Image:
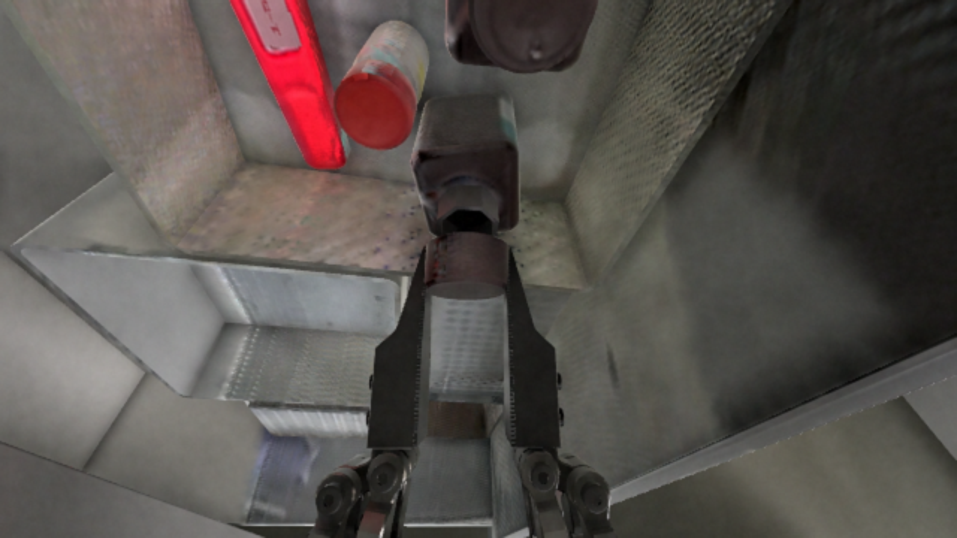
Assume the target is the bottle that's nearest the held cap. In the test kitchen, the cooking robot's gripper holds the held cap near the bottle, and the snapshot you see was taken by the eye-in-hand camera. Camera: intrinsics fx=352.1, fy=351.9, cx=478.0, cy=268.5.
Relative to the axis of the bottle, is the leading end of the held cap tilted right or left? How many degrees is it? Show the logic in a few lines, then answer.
Leading end at (467, 247)
10 mm back along its center line: (467, 276)
If it were straight, that would be at (467, 269)
The difference has a component of 0.3 px left
At about 3.14 px/mm, that's 0.3 / 3.14 = 0.1 mm
Its back end leans asin(0.1 / 10) = 1° that way, so its leading end points right
Answer: 1° right

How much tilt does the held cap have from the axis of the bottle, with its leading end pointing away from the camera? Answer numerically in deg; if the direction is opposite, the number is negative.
-25

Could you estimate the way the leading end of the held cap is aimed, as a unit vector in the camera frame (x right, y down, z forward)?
[0.01, -0.96, 0.29]

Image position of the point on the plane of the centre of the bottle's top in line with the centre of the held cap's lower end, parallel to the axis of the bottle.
(468, 230)

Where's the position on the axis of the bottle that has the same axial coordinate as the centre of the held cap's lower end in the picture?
(467, 247)
